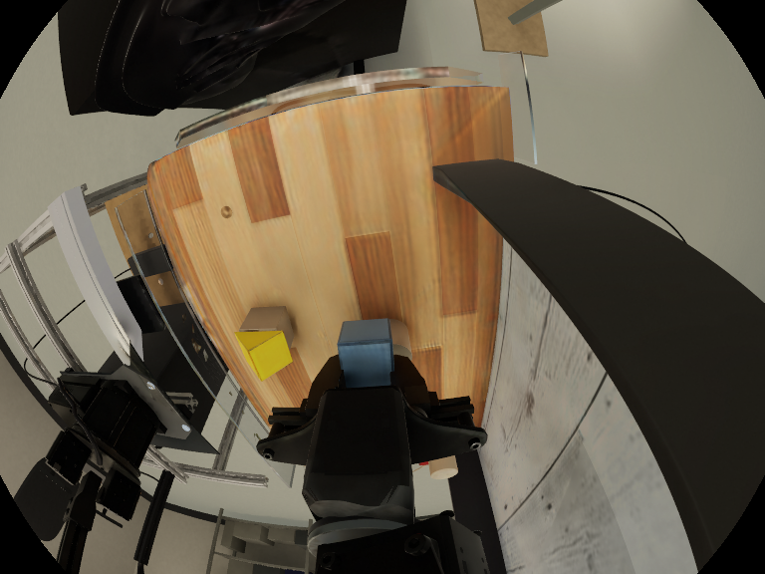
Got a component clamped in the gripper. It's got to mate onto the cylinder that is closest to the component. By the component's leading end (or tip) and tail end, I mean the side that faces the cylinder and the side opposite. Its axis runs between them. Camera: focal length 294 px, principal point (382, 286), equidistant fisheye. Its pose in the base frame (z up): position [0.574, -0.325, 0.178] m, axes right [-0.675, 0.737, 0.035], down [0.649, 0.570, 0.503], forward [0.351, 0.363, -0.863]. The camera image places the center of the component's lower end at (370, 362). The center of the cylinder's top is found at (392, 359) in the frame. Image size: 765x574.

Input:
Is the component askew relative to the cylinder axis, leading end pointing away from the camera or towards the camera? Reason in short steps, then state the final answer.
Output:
Leading end at (370, 362)
20 mm back along its center line: (370, 381)
If it were straight, that would be at (370, 386)
The difference has a component of 5.1 px towards the camera
At about 1.13 px/mm, that's 5.1 / 1.13 = 4.5 mm
Its tail end leans asin(4.5 / 20) = 13° that way, so its leading end points away from the camera
Answer: Away
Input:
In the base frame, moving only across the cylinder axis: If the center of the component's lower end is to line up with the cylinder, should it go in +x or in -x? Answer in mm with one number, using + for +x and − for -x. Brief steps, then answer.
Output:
Move right ≈ 14.6 mm, along [-0.70, 0.71, 0.00]
Move away from the camera ≈ 15.0 mm, along [0.71, 0.70, 0.00]
x: 14.6 × -0.7 + 15.0 × 0.71 = 0.4 mm
Answer: 0.4
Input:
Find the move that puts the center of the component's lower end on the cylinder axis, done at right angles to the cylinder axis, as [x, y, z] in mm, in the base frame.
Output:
[0.5, 20.9, 0.0]
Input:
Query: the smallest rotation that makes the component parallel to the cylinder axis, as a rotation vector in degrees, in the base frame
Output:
[-9, 9, 0]
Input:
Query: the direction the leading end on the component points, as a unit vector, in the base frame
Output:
[0.16, 0.16, -0.97]
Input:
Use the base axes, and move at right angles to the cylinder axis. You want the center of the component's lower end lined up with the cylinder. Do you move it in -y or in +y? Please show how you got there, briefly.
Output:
Move right ≈ 14.6 mm, along [-0.70, 0.71, 0.00]
Move away from the camera ≈ 15.0 mm, along [0.71, 0.70, 0.00]
y: 14.6 × 0.71 + 15.0 × 0.7 = 20.9 mm
Answer: +y
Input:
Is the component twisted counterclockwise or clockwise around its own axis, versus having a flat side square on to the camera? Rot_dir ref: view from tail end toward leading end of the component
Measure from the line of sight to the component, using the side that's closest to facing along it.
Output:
Counterclockwise
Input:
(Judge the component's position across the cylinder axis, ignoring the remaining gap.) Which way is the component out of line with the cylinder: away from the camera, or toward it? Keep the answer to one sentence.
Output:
It is out of line toward the camera.
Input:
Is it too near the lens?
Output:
Yes
